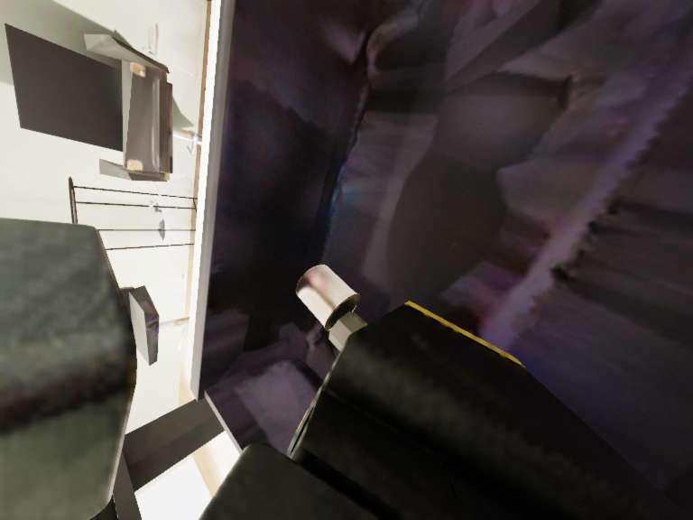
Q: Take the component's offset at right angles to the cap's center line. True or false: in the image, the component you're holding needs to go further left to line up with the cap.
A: False
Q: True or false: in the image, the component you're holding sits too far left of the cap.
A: True
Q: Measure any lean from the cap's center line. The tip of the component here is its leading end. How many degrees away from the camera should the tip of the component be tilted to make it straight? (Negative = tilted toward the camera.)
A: -5°
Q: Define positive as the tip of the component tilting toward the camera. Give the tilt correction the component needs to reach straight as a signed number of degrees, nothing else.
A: 5
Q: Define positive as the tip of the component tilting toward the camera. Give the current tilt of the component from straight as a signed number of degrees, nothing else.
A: -5
